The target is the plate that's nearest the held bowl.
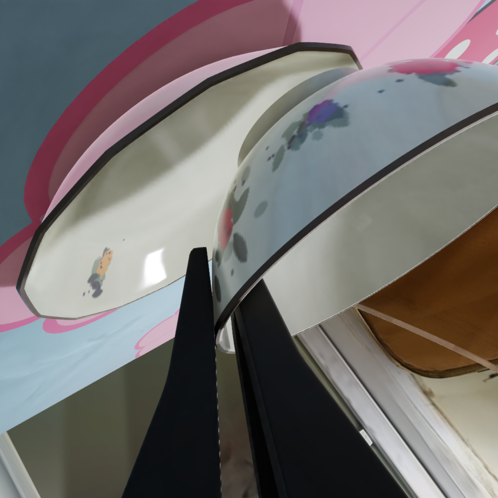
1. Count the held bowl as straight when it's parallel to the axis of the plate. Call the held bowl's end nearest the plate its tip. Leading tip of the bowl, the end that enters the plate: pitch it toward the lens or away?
Toward the lens

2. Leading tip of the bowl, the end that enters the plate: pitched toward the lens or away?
Away

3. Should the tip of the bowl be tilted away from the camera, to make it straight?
No

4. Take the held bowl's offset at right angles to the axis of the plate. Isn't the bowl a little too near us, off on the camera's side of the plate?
Yes

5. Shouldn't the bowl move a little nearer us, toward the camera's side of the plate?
No

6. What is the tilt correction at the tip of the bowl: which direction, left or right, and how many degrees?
Left, 4.2°

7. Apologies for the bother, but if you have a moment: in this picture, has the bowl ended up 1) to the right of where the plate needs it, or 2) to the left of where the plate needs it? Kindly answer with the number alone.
1

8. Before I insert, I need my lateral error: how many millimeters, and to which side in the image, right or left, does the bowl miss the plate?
32.8 mm, right

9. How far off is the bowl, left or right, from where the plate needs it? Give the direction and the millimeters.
32.8 mm right
